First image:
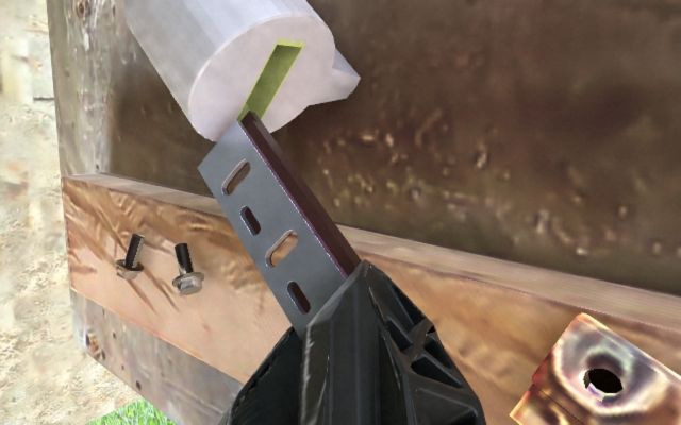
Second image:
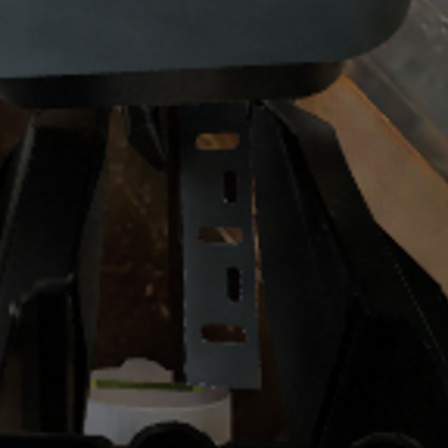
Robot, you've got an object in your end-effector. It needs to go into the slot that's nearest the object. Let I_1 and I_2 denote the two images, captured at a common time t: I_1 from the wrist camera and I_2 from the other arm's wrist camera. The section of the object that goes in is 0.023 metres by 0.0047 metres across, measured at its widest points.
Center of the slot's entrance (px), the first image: (267, 86)
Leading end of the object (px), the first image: (225, 140)
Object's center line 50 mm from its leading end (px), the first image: (317, 280)
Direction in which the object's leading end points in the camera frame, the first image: [-0.54, -0.74, 0.40]
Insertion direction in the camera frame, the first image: [-0.56, -0.77, 0.31]
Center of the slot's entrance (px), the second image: (146, 385)
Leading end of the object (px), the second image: (216, 384)
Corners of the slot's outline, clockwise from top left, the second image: (96, 379), (194, 384), (198, 391), (95, 387)
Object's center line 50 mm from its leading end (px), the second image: (210, 189)
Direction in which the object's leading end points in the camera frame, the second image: [0.01, 0.99, -0.16]
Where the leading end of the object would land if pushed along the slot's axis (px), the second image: (215, 395)
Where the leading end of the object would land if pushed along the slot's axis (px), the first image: (220, 133)
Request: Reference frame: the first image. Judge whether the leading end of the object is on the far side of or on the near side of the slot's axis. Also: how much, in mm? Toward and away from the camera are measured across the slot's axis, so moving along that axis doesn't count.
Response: Far side, 6 mm
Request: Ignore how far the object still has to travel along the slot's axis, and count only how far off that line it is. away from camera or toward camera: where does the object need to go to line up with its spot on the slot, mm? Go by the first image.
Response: toward camera, 6 mm
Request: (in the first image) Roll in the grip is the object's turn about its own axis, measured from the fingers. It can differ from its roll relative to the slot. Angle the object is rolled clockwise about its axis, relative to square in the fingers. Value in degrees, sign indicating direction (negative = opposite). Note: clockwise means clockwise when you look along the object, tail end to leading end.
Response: 5
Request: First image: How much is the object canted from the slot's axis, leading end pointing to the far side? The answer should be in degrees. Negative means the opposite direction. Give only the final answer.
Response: 6
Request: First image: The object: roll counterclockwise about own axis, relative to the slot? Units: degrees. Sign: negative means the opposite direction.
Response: -16
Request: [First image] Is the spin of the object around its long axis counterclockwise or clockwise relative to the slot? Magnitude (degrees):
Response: Clockwise, 16°
